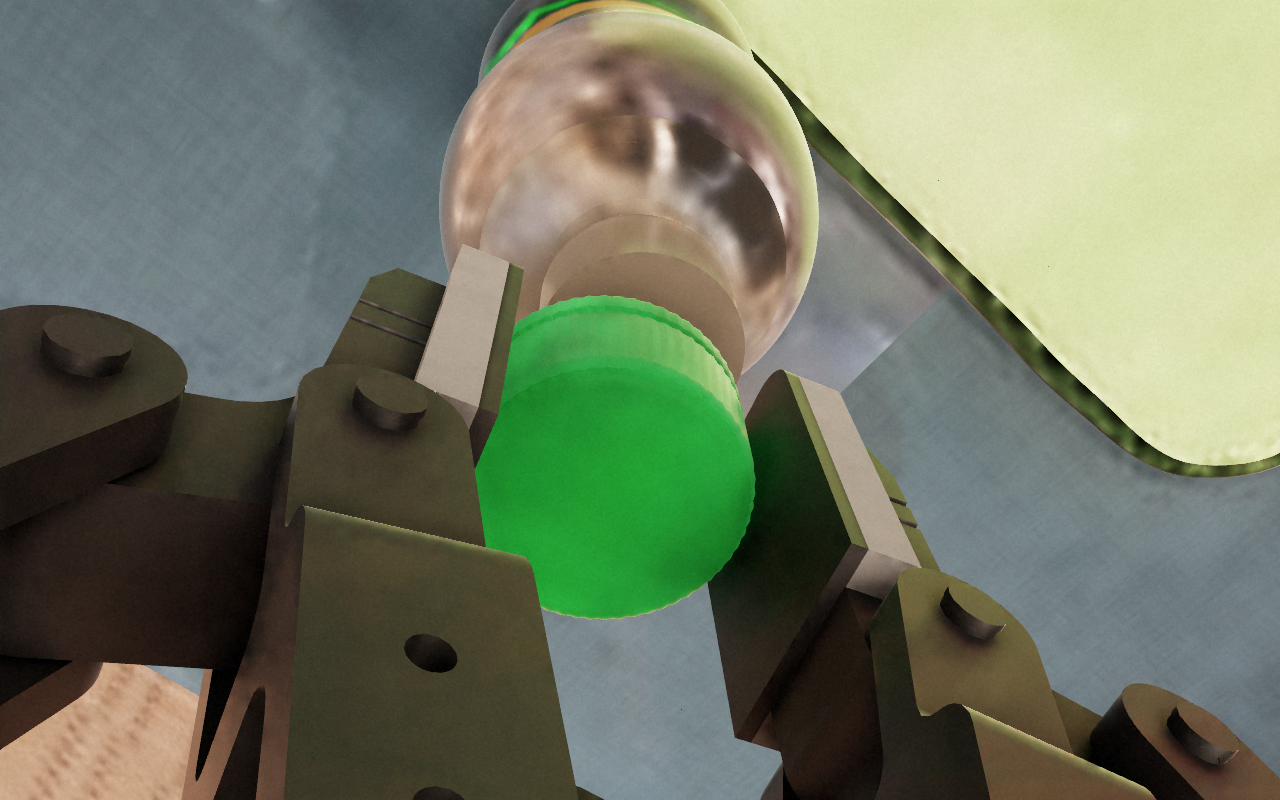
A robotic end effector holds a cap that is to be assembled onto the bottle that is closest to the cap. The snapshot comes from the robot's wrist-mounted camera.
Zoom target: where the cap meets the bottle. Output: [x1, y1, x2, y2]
[350, 140, 830, 620]
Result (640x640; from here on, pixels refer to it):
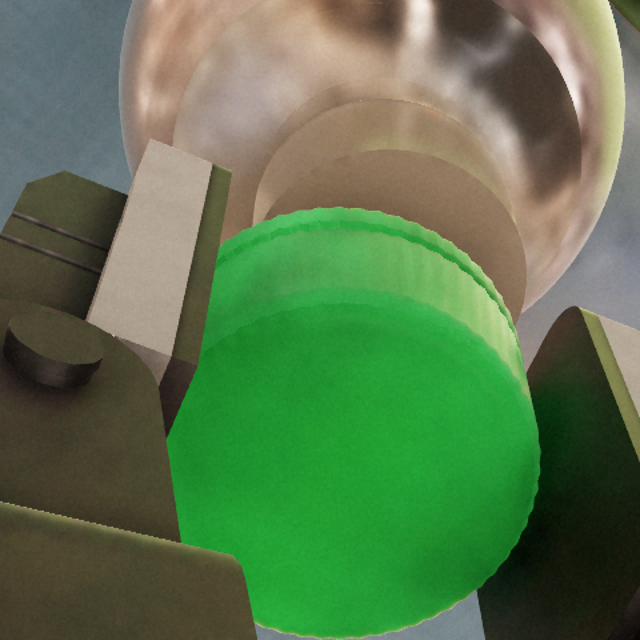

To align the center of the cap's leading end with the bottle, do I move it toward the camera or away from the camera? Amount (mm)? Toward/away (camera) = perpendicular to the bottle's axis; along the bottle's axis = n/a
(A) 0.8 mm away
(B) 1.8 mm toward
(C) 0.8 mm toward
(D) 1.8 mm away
B

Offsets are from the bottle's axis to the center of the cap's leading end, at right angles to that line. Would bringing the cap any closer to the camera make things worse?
No

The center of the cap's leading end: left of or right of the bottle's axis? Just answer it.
left

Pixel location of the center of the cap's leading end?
(337, 376)

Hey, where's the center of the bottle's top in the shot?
(387, 282)

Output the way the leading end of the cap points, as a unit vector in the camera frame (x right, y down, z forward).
[-0.05, -0.43, 0.90]

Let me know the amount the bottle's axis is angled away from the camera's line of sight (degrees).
24

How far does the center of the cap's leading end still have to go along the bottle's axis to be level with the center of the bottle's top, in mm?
14.6 mm

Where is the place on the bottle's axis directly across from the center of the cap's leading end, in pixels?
(393, 353)

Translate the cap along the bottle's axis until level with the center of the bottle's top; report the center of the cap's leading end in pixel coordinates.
(336, 303)
